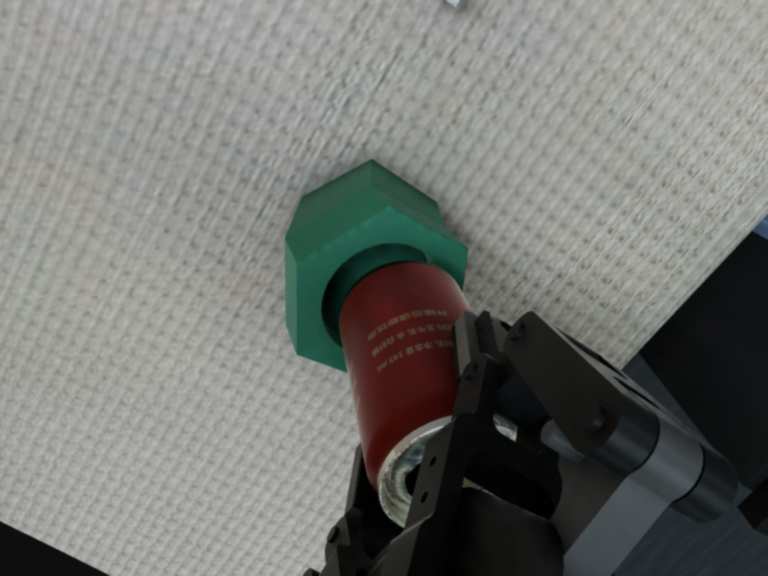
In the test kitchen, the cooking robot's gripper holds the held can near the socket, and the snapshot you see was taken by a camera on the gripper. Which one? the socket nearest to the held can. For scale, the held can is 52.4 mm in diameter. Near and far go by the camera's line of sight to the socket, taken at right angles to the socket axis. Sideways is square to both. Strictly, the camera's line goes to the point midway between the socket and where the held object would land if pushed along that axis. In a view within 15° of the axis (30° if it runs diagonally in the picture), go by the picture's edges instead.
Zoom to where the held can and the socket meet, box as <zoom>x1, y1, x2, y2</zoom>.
<zoom>230, 150, 560, 480</zoom>
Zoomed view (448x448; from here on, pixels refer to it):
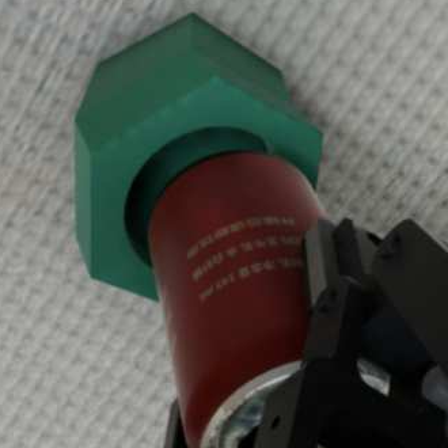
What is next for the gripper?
Swing the held can's back end 9° right, pivoting on its leading end. Move the held can 3.1 mm left and 2.1 mm to the near side. Then guide it straight in.
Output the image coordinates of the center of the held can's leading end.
(233, 224)
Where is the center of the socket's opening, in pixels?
(208, 206)
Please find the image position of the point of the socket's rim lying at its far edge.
(247, 261)
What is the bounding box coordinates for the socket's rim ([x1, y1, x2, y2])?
[124, 126, 288, 279]
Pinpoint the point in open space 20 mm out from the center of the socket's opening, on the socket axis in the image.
(230, 238)
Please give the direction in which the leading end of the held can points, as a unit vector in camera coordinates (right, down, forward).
[-0.17, -0.52, 0.84]
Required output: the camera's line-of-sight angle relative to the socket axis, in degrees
35
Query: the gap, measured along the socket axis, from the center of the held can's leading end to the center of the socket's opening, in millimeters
12.1
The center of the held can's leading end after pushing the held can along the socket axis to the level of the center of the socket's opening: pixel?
(219, 205)
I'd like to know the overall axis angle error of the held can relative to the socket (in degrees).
9
